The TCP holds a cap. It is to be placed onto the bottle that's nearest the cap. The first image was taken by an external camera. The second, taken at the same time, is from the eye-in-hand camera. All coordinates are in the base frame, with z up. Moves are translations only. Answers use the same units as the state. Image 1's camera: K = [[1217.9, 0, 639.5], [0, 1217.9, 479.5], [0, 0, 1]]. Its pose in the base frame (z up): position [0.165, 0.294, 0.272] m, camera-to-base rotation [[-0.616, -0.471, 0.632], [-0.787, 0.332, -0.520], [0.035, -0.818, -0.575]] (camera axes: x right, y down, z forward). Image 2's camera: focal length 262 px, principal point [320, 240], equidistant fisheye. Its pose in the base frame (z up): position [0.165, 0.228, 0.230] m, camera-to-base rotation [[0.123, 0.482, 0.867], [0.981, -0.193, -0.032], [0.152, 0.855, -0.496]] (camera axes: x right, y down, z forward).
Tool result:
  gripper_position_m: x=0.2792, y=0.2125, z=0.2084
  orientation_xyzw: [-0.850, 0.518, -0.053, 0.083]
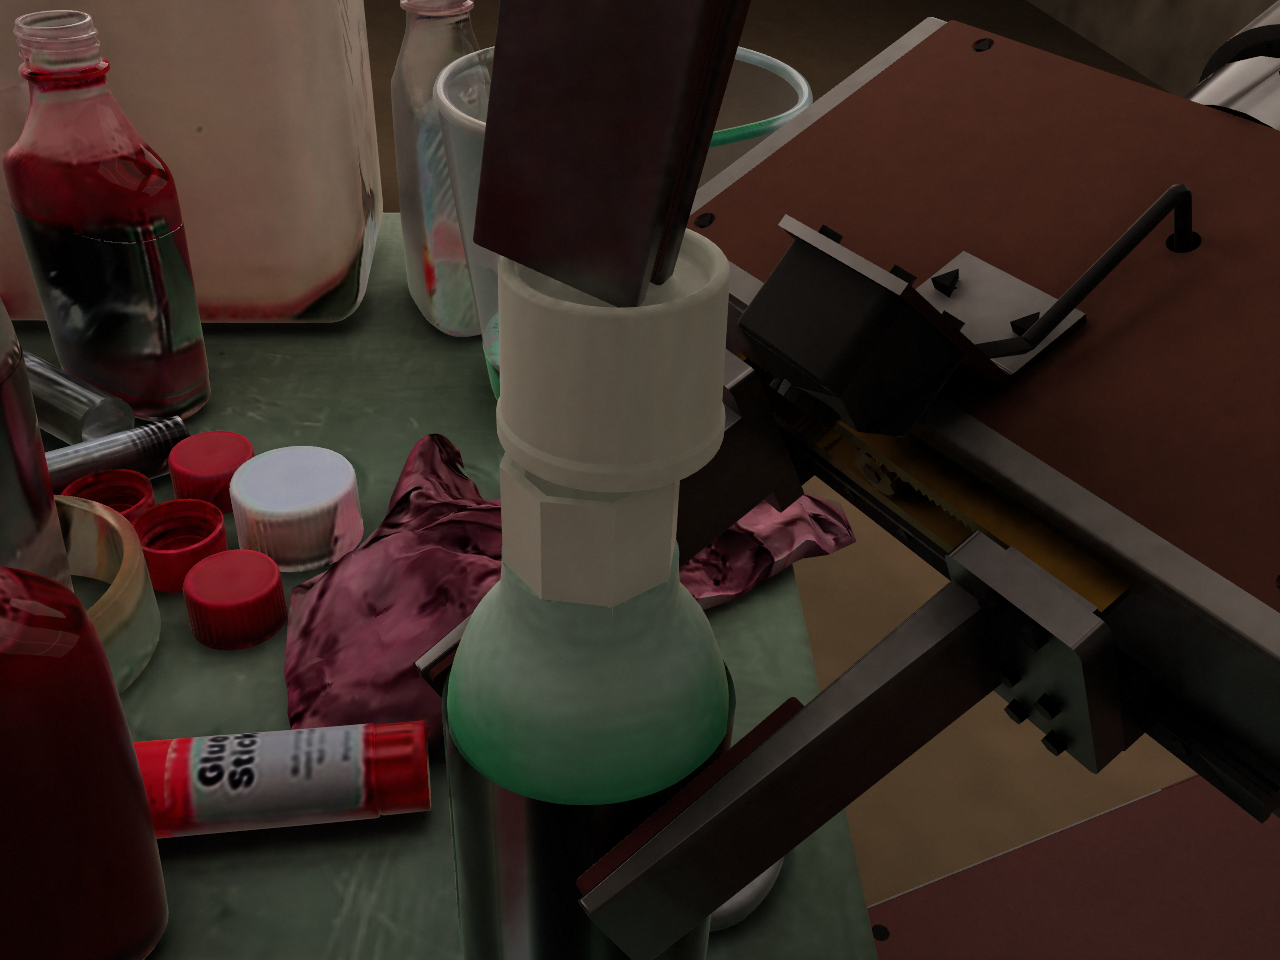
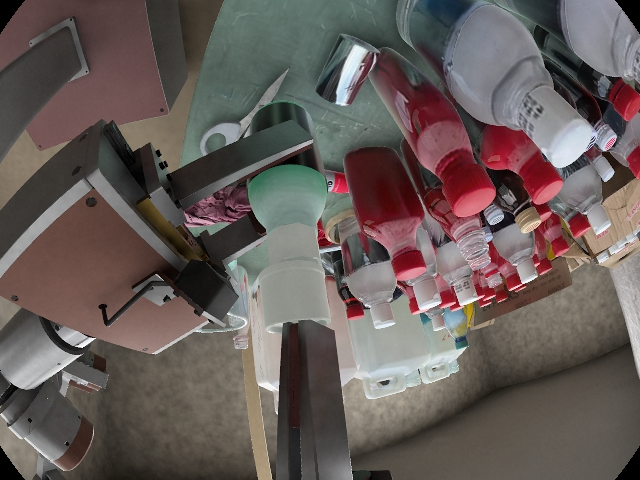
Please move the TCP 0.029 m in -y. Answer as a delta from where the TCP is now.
x=0.0000, y=-0.0290, z=0.0000
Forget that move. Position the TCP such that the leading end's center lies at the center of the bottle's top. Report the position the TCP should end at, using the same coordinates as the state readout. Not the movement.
x=0.2797, y=0.2152, z=0.2055
